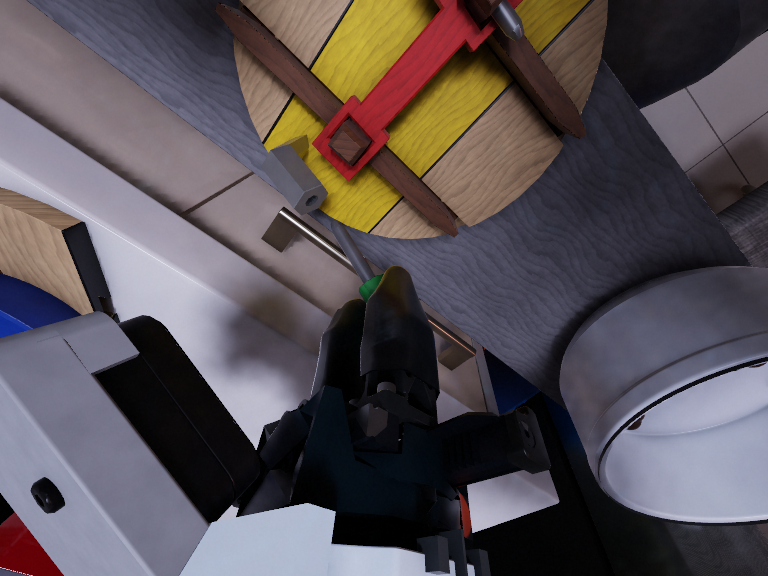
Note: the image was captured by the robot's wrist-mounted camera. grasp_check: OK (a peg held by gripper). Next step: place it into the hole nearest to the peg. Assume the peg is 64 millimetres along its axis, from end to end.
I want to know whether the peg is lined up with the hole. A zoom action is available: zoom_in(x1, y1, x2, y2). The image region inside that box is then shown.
zoom_in(280, 180, 380, 280)
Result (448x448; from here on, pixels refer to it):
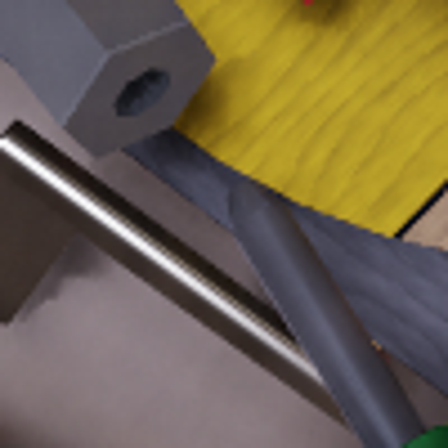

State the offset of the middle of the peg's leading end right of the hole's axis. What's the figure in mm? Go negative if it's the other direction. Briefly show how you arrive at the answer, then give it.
Leading end at (240, 189), hole at (142, 93)
Gap along the axis ≈ 17.1 mm
Pushed straight in, it lands at (155, 84)
Its miss has a component of 15.5 px right
Scale that way ≈ 8.31 px/mm
Offset = 15.5 / 8.31 = 1.9 mm
So: 1.9

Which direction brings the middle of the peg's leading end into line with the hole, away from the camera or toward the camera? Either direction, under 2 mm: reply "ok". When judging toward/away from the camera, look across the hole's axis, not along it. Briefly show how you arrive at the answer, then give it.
Leading end at (240, 189), hole at (142, 93)
Gap along the axis ≈ 17.1 mm
Pushed straight in, it lands at (155, 84)
Its miss has a component of 1.5 px away from the camera
Scale that way ≈ 4.16 px/mm
Offset = 1.5 / 4.16 = 0.4 mm
So: ok

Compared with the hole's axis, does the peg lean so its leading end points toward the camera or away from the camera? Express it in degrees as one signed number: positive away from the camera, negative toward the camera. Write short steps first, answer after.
Leading end at (240, 189)
30 mm back along its center line: (369, 397)
If it were straight, that would be at (394, 381)
The difference has a component of 1.6 px toward the camera
At about 2.1 px/mm, that's 1.6 / 2.1 = 0.8 mm
Its back end leans asin(0.8 / 30) = 2° that way, so its leading end points away from the camera
So: 2

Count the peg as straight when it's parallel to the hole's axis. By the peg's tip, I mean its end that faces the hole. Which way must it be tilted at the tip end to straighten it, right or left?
left

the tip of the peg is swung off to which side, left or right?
right

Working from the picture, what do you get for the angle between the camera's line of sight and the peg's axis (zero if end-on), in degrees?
65°

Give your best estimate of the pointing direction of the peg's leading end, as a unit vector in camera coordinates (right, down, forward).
[-0.53, -0.83, 0.18]

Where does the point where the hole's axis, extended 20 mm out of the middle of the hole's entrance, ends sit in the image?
(241, 216)
